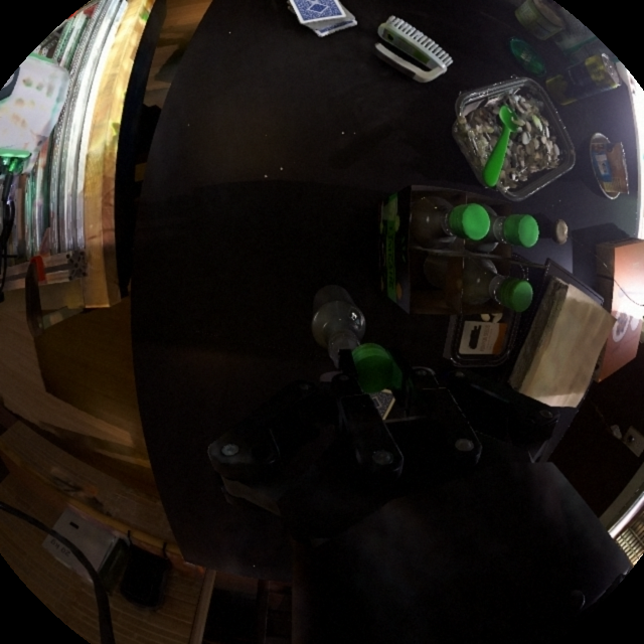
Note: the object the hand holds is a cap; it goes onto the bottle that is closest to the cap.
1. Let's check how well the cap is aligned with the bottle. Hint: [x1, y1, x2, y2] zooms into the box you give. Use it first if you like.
[310, 290, 420, 400]
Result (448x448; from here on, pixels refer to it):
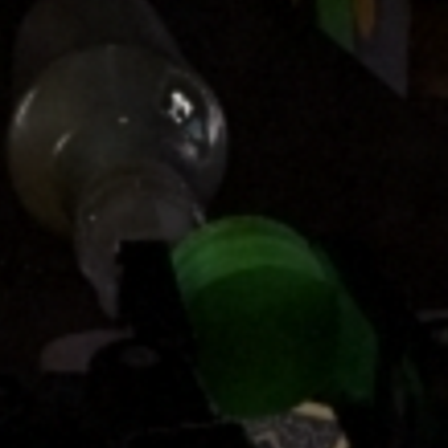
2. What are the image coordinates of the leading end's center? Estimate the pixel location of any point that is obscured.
[238, 291]
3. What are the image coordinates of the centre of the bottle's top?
[152, 279]
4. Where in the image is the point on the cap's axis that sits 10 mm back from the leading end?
[250, 321]
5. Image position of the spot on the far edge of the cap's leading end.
[259, 357]
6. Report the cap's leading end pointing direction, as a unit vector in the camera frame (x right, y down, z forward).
[-0.02, -0.31, 0.95]
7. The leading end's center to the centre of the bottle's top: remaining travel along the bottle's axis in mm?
21.7 mm
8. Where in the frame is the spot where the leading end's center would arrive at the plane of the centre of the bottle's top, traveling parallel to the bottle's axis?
[215, 234]
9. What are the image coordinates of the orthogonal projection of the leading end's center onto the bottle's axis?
[168, 340]
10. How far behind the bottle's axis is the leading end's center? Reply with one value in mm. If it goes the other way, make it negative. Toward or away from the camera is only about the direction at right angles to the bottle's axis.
-4.4
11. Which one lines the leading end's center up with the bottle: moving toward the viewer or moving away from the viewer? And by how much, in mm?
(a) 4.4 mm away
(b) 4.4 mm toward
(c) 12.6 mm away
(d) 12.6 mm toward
a
